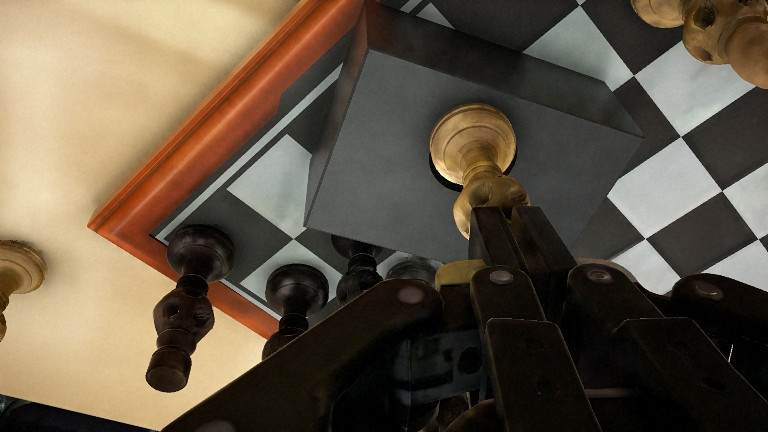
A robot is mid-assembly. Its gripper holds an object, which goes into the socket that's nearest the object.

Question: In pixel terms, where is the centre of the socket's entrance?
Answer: [473, 156]
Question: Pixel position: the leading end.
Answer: [470, 140]
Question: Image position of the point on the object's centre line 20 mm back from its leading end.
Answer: [480, 169]
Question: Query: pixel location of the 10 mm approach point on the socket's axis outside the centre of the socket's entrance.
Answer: [477, 171]
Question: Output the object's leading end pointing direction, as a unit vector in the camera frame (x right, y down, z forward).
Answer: [-0.03, -0.57, 0.82]
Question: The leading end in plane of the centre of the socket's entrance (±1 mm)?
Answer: Yes
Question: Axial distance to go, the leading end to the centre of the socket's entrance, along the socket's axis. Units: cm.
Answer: 0.07 cm
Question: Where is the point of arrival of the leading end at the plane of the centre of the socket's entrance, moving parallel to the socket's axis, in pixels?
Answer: [470, 138]
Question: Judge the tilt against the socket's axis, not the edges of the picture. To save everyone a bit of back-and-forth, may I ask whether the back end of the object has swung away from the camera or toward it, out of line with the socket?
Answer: Toward
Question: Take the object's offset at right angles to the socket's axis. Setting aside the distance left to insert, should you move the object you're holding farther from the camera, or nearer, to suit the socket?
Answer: Farther
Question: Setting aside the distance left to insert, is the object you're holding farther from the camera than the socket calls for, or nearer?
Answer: Nearer
